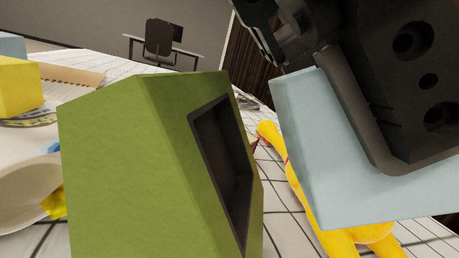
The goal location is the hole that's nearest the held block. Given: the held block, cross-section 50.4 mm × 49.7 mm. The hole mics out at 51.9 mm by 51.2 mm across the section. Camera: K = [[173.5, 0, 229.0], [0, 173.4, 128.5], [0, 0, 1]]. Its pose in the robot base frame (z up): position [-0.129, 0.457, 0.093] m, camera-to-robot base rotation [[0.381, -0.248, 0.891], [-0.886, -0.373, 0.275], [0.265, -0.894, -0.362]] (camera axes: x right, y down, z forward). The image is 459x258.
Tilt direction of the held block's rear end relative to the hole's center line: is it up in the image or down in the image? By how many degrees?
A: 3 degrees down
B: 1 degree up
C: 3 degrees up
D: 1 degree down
C
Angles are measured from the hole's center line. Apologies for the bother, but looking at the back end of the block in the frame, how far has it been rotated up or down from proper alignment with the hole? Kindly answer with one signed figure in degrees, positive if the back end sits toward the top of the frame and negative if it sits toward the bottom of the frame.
+3°
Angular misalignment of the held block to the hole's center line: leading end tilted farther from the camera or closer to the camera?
Closer
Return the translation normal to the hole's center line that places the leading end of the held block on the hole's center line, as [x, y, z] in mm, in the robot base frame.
[-0.5, -2.0, -2.8]
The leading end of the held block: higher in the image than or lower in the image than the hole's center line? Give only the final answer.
Higher
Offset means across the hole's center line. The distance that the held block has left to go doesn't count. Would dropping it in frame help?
Yes
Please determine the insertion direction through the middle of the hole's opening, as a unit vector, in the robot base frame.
[-0.17, 0.81, -0.56]
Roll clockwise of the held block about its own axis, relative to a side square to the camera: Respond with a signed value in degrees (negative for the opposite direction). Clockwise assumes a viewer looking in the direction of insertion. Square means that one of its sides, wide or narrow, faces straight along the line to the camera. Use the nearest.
-21
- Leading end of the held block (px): (287, 138)
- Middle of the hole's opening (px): (234, 157)
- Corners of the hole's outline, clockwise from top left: (192, 121), (227, 95), (253, 173), (243, 252)
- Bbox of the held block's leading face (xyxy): [266, 79, 321, 235]
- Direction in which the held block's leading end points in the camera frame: [-0.94, 0.27, 0.20]
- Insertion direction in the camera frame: [-0.93, 0.23, 0.28]
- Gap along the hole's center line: 24.9 mm
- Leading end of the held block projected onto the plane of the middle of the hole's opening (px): (232, 150)
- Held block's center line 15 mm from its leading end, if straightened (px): (326, 130)
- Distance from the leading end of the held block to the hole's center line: 3.5 mm
